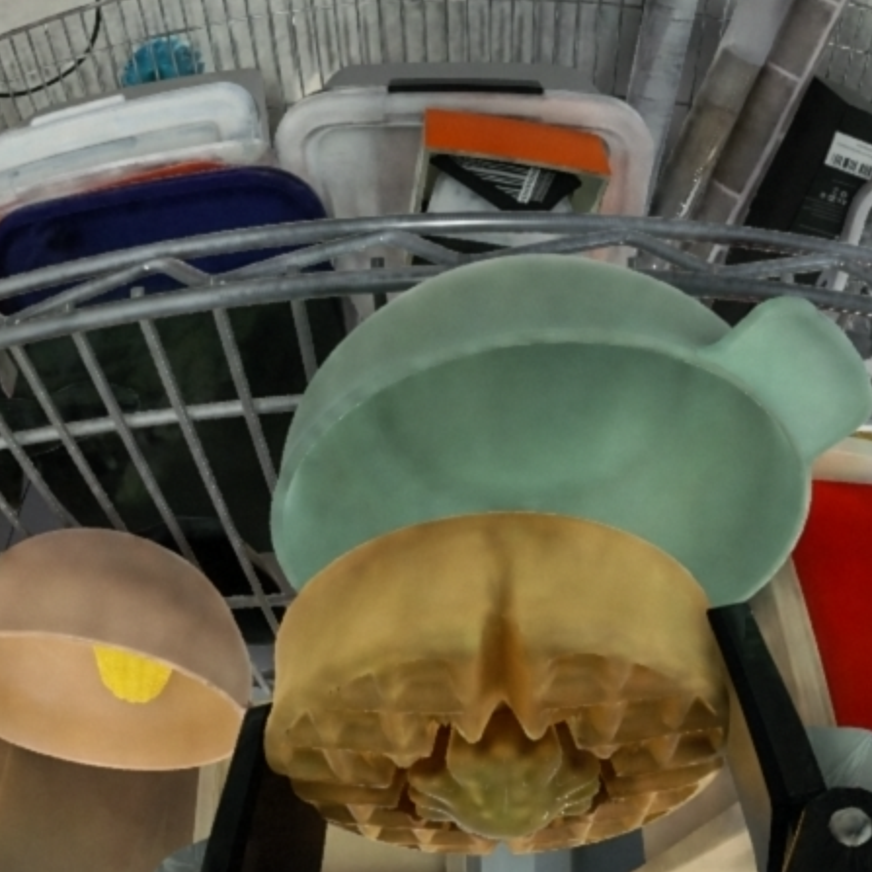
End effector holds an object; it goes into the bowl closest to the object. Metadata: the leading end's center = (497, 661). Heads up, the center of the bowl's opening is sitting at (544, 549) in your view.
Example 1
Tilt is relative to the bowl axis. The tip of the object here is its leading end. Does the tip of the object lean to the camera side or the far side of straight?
It leans to the far side, by 9°.

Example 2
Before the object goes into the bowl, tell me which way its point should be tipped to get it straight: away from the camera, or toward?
Toward

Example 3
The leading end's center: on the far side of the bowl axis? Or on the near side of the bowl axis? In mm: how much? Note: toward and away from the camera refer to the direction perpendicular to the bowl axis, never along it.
Near side, 21.1 mm

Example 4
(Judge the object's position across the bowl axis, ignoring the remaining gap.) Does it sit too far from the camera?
No.

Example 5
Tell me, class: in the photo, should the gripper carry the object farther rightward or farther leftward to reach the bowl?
It should carry it farther rightward.

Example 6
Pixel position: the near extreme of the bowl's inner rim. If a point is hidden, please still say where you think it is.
(533, 342)

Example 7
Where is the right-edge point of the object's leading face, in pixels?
(707, 643)

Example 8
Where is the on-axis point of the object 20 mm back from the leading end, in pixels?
(502, 767)

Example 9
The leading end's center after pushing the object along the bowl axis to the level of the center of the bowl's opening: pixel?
(486, 492)

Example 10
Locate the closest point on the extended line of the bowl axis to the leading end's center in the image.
(561, 705)
